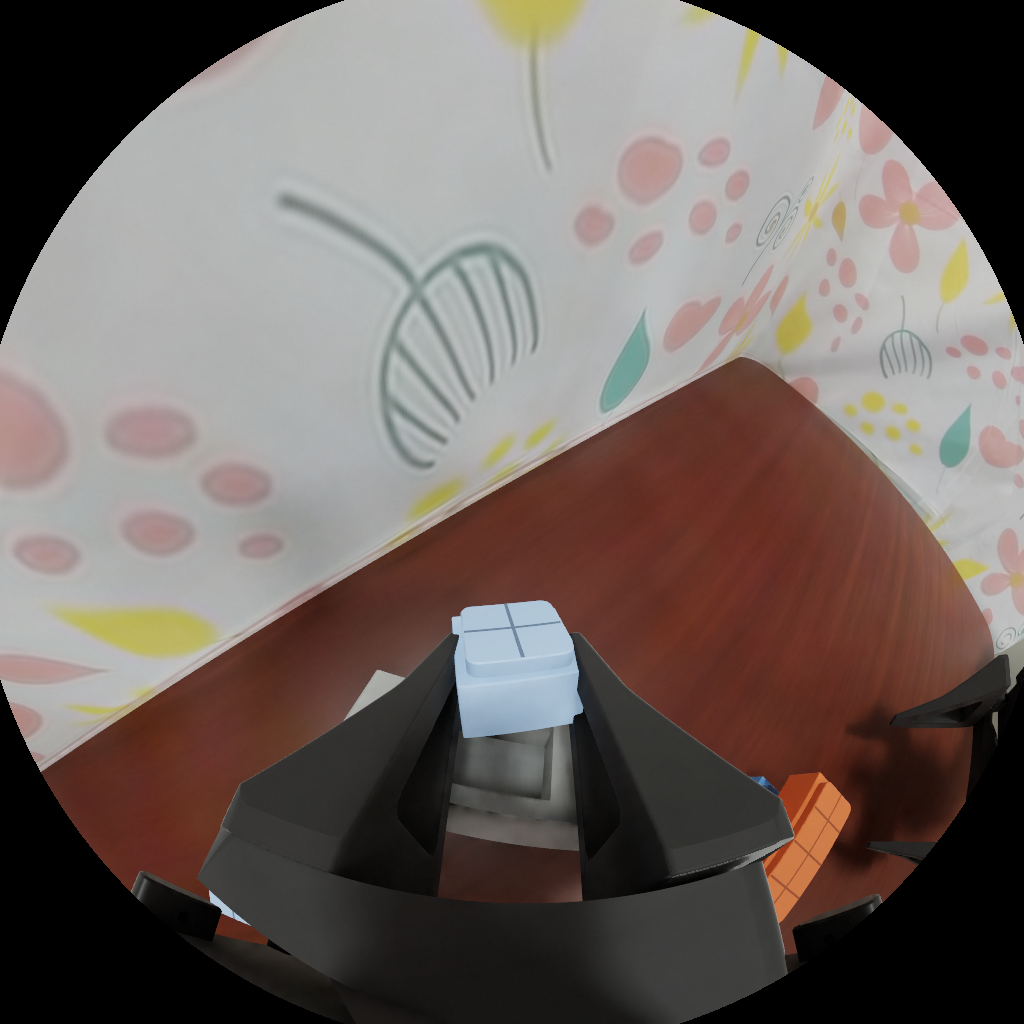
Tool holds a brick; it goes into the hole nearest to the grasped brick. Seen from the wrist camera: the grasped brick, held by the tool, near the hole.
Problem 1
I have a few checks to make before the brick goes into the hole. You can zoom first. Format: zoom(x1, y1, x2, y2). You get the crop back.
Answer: zoom(370, 530, 660, 820)
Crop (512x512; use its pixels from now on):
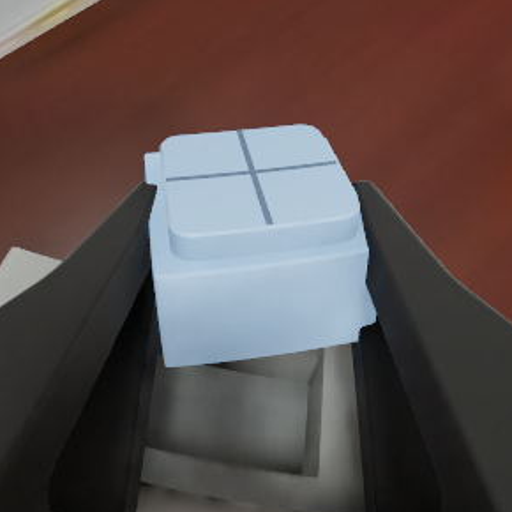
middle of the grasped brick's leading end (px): (253,287)
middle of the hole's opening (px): (231,390)
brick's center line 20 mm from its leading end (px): (252,193)
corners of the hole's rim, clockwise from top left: (161,310), (324,341), (318,477), (118,440)
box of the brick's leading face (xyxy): [152, 220, 374, 368]
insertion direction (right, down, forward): [-0.16, 0.95, 0.28]
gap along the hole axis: 21 mm
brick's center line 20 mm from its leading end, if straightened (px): (275,195)
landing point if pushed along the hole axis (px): (234,362)
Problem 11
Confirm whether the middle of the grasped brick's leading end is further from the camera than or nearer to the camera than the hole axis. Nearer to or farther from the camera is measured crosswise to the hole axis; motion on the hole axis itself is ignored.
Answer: further
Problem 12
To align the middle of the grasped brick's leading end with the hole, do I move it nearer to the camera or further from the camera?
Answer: nearer
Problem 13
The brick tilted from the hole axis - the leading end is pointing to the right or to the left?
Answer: right
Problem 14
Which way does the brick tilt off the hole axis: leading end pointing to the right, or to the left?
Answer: right
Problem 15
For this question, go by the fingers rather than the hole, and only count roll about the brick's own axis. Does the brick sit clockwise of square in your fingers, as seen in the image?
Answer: No
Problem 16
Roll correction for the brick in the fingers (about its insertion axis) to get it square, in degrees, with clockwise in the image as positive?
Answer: 12°
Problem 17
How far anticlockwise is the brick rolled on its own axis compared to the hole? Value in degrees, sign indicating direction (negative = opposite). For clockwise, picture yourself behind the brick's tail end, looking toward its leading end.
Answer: +17
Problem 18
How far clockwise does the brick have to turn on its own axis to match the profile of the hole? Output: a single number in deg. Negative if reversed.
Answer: +17
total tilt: 10°
